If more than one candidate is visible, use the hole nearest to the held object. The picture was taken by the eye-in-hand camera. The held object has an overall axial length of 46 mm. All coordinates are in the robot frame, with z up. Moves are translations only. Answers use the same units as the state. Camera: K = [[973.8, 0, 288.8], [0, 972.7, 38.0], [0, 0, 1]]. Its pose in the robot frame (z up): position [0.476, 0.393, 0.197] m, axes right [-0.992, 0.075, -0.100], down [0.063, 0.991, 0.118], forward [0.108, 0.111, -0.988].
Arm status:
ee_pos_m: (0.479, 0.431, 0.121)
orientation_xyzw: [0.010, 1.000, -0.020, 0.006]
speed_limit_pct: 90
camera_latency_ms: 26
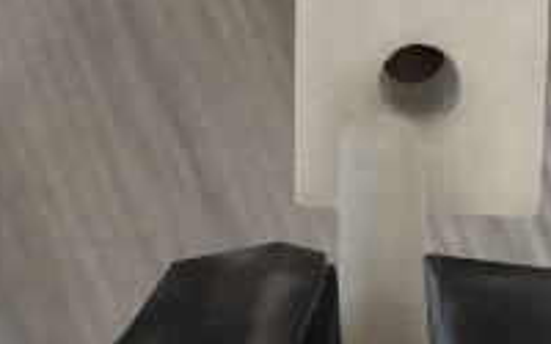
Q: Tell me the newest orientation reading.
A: [0.010, 1.000, -0.020, 0.006]
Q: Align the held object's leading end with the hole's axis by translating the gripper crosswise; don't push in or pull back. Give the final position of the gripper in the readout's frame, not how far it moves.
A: (0.474, 0.426, 0.121)
